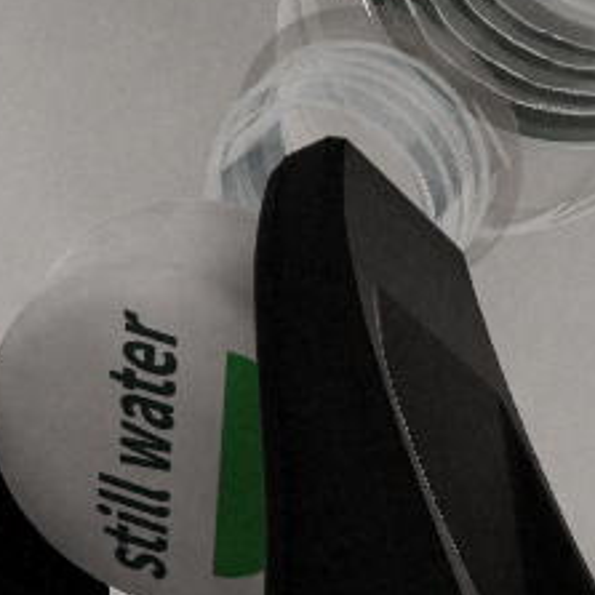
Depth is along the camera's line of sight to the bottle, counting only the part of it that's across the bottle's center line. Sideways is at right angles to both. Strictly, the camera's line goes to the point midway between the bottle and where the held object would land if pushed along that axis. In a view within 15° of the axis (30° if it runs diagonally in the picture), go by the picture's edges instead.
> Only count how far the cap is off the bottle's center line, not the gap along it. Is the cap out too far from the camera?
No
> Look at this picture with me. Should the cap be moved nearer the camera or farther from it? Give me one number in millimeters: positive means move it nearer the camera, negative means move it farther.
-4.8 mm
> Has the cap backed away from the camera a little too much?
No
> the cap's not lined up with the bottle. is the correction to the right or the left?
to the left
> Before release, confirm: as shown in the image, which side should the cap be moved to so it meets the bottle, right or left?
Left
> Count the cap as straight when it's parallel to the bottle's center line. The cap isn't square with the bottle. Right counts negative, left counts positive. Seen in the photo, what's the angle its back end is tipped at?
-6°
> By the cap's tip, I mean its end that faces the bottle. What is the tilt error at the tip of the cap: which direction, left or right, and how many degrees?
Left, 6°
